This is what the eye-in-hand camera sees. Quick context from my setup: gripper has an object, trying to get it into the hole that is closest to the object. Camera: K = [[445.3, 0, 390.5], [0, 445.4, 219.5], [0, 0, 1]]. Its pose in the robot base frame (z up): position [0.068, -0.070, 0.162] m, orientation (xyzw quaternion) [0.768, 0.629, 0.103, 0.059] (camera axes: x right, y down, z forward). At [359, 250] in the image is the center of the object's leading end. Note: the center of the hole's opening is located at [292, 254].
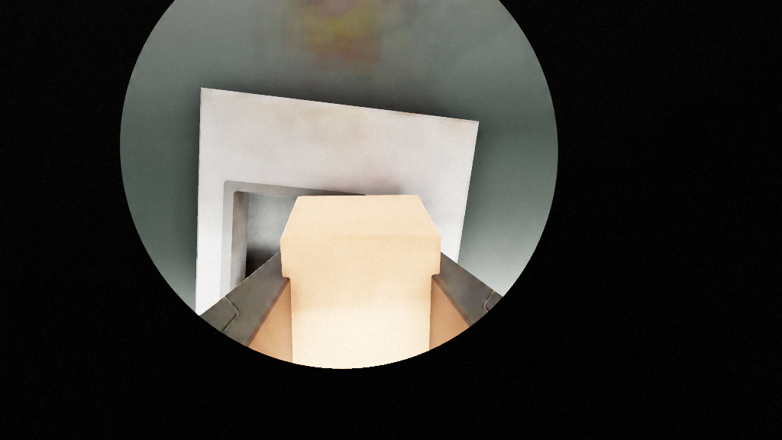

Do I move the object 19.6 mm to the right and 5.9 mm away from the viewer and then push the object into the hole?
Not yet. That move goes the wrong way. Tilt the object's rear end 5° toward the viewer, pivoting on its leading end. Roll it 6° clockwise, as seen from its rear end. Move the object 19.6 mm to the left and 5.9 mm away from the viewer. Then slide it straight in.
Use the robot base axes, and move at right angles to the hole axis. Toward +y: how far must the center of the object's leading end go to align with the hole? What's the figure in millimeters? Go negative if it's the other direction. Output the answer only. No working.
-20.3
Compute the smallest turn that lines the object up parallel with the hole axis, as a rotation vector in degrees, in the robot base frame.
[-1, -5, 0]
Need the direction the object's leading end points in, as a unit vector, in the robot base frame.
[-0.09, 0.01, -1.00]
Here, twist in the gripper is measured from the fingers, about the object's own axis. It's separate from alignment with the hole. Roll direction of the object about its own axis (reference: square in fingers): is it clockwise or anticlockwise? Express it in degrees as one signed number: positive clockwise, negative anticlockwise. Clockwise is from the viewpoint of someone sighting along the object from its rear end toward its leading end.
-1
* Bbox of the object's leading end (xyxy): [297, 194, 418, 304]
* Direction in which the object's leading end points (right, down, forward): [-0.09, -0.31, 0.95]
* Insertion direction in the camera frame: [-0.08, -0.22, 0.97]
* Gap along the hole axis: 2.4 mm
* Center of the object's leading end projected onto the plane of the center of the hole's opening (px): [359, 248]
